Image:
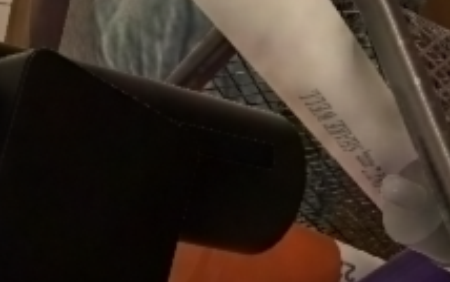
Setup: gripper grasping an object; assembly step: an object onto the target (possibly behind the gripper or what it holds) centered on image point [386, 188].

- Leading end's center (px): [258, 184]
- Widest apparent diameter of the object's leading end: 145 px
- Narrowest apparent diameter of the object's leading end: 90 px
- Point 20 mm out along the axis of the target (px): [285, 186]
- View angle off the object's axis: 51 degrees
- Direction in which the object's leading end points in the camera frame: [0.73, 0.10, 0.67]
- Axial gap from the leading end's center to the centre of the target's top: 24.9 mm
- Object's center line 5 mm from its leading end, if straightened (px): [228, 183]
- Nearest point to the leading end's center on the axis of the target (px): [257, 185]
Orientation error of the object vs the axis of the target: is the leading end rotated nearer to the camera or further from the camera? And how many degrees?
Nearer, 1 degree
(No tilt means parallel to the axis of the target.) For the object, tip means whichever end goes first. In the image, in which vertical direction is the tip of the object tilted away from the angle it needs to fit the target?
Down
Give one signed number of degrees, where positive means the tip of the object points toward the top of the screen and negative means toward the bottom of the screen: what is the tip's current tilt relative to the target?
-9
